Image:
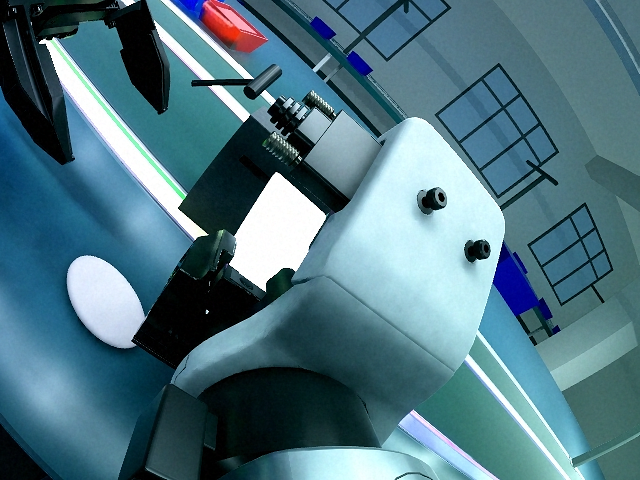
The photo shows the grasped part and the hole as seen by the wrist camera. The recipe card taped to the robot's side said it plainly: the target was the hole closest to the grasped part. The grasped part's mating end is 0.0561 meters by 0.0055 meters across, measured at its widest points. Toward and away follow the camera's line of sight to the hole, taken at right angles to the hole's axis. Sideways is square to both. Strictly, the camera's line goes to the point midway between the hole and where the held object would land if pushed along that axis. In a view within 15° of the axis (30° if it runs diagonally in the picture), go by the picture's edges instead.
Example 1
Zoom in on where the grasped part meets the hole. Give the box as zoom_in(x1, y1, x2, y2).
zoom_in(250, 150, 460, 360)
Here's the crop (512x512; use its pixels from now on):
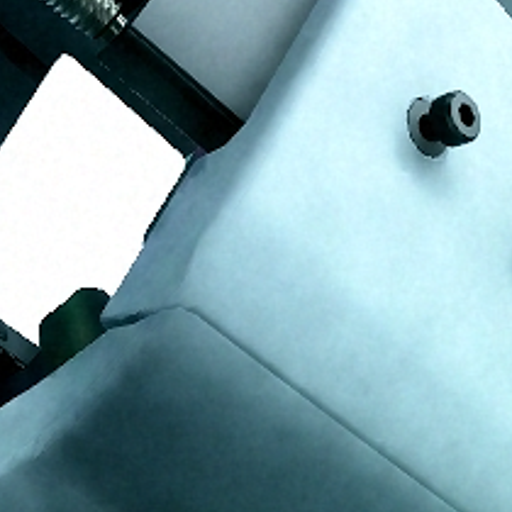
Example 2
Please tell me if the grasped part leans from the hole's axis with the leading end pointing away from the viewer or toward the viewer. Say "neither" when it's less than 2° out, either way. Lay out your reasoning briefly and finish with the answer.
If it were straight, the grasped part would be seen about 28° from end-on
It's seen about 28° from end-on
Its rear end leans 28 - 28 = 0°
Answer: neither
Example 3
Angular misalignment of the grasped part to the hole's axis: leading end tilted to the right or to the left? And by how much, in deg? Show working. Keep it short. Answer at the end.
Leading end at (122, 110)
50 mm back along its center line: (91, 185)
If it were straight, that would be at (90, 185)
The difference has a component of 0.8 px to the right
At about 3.46 px/mm, that's 0.8 / 3.46 = 0.2 mm
Its rear end leans asin(0.2 / 50) = 0° that way
Answer: 0°
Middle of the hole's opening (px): (39, 73)
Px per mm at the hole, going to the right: 2.8
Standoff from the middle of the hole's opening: 7.9 mm
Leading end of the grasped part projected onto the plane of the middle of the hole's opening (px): (126, 100)
